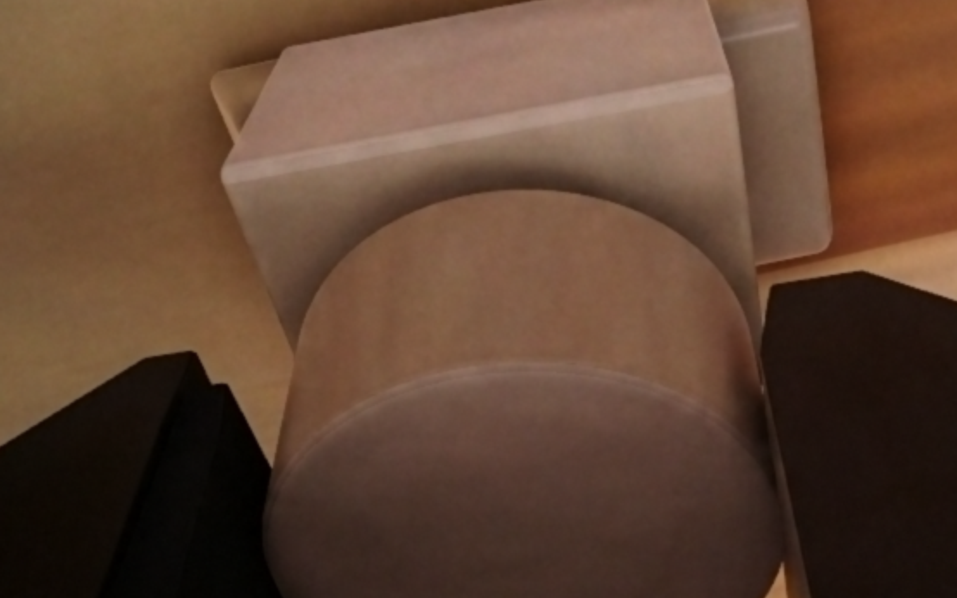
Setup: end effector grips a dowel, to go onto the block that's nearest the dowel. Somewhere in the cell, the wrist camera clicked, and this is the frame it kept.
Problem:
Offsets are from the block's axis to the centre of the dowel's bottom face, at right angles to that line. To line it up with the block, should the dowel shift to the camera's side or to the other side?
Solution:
the camera's side

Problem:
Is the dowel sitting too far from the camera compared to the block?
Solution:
Yes

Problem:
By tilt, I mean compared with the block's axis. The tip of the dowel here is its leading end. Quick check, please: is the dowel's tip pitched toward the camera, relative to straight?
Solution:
Yes

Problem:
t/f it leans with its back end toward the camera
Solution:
false

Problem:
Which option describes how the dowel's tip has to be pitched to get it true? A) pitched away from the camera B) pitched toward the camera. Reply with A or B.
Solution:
A
